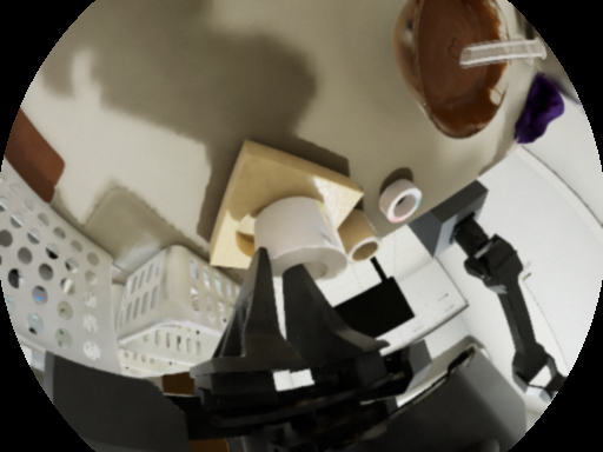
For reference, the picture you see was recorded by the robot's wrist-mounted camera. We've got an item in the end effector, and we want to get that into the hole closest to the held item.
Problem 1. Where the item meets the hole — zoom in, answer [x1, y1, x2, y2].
[190, 120, 370, 300]
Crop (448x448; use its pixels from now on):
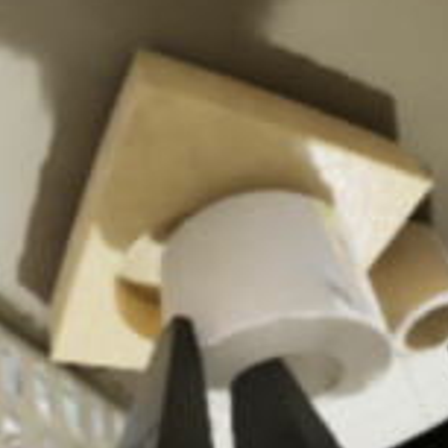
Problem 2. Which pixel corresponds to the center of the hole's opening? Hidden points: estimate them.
[213, 285]
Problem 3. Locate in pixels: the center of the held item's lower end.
[257, 266]
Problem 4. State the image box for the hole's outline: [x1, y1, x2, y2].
[113, 205, 308, 348]
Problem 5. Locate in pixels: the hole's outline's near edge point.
[185, 212]
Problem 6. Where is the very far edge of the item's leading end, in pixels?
[272, 319]
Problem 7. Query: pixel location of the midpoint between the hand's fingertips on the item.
[205, 335]
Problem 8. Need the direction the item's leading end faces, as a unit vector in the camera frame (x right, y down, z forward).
[-0.19, -0.74, 0.65]
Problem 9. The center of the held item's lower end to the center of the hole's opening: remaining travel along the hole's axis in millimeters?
3.4 mm
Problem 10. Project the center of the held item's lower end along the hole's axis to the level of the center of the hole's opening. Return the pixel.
[254, 258]
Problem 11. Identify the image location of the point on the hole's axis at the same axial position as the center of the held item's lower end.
[215, 293]
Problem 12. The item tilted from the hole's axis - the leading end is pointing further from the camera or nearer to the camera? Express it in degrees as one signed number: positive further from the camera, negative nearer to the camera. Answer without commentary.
-2
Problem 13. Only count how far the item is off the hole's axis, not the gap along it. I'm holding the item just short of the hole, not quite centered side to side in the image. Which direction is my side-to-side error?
Rightward.
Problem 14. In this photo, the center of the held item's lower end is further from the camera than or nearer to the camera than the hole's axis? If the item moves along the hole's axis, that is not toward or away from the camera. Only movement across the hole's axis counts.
nearer
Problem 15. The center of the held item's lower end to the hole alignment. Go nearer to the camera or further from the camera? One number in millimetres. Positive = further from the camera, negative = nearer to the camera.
5.9
